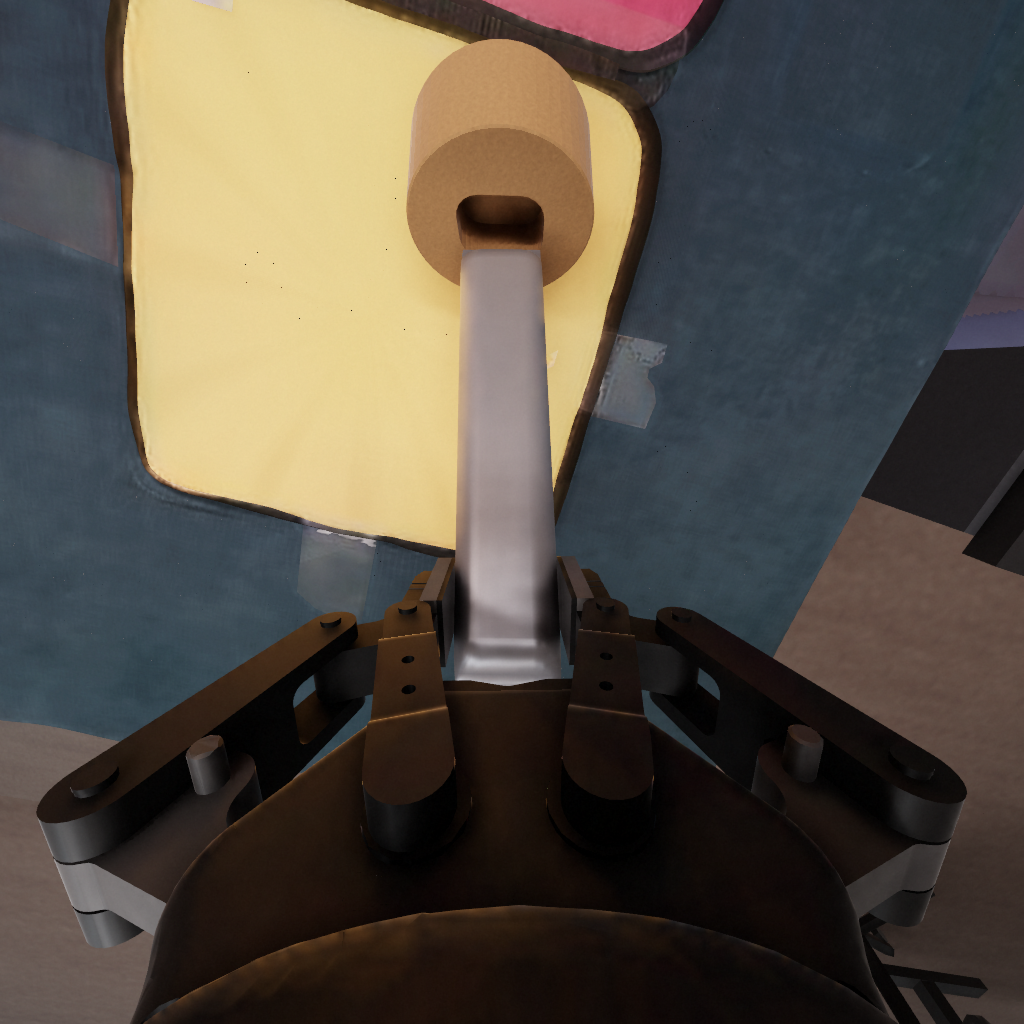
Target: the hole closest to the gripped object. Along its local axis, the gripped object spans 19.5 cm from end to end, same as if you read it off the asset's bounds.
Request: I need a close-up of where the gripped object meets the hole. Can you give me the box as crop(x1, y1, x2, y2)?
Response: crop(270, 30, 740, 500)
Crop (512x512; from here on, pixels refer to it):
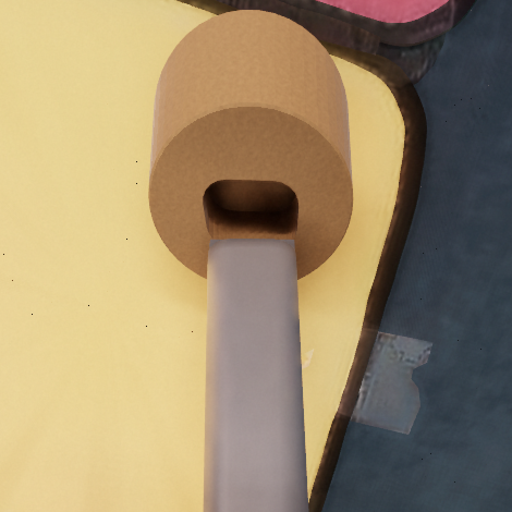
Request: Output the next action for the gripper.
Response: Swing the gripped object's back end 3° farther from the camera, pivoting on its leading end. Shift the gripped object 1.02 cm closer to the camera. Then guide it straight in.
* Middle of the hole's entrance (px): [251, 217]
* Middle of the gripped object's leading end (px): [252, 239]
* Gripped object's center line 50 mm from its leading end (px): [253, 338]
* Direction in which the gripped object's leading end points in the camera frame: [-0.02, -0.96, 0.26]
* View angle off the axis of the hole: 43°
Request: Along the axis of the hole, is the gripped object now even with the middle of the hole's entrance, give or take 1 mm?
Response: Yes
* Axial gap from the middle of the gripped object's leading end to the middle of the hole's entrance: 0.04 cm
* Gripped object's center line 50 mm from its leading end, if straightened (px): [252, 342]
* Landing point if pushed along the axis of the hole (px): [252, 238]
